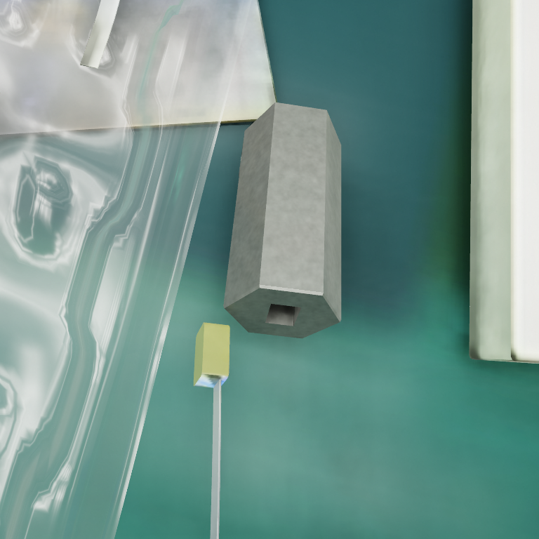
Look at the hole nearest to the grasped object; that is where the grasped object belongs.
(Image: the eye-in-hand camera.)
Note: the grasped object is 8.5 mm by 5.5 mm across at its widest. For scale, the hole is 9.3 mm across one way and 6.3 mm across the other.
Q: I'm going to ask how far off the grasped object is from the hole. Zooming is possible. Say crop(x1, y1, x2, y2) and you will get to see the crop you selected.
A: crop(90, 270, 340, 520)
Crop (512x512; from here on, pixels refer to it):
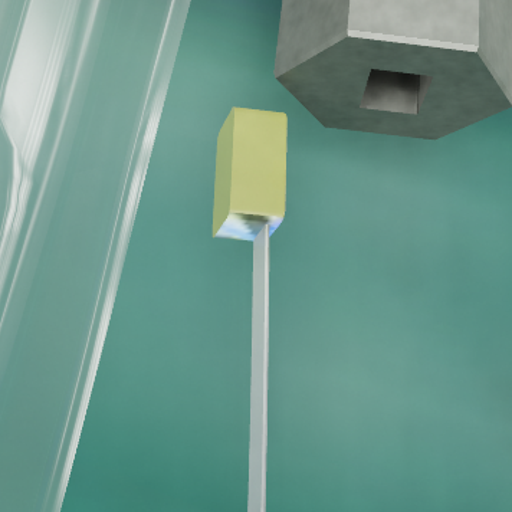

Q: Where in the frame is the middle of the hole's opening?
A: (395, 92)

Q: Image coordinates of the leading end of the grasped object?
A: (251, 122)

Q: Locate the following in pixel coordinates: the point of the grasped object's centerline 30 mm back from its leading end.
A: (240, 426)

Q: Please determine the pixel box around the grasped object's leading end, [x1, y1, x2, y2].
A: [217, 103, 288, 140]

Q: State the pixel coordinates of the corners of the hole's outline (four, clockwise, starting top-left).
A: (371, 68), (433, 76), (417, 114), (359, 107)

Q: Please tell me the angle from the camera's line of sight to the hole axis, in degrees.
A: 64 deg

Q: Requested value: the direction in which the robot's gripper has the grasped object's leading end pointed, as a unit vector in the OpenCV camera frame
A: [-0.01, -0.87, 0.49]

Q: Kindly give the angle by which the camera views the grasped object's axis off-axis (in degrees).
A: 67 deg

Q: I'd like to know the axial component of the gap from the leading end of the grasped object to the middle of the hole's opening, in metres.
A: 0.003 m

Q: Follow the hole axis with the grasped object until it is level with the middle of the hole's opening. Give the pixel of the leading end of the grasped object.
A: (255, 93)

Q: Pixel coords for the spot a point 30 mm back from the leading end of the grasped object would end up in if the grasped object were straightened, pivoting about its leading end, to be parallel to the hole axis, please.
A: (212, 424)

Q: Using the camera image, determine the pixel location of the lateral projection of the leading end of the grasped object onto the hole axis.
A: (393, 121)

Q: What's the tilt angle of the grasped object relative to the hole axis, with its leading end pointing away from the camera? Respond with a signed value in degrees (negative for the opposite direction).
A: -1

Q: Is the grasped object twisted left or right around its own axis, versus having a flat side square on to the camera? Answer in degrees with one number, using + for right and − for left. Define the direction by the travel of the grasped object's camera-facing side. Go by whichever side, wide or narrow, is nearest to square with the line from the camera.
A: 12

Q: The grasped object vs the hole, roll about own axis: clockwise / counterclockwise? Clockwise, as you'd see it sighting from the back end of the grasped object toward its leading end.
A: Clockwise

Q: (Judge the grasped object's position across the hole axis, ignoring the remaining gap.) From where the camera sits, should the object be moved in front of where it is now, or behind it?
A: in front

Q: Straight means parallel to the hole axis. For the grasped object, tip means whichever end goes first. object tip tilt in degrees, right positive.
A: -5
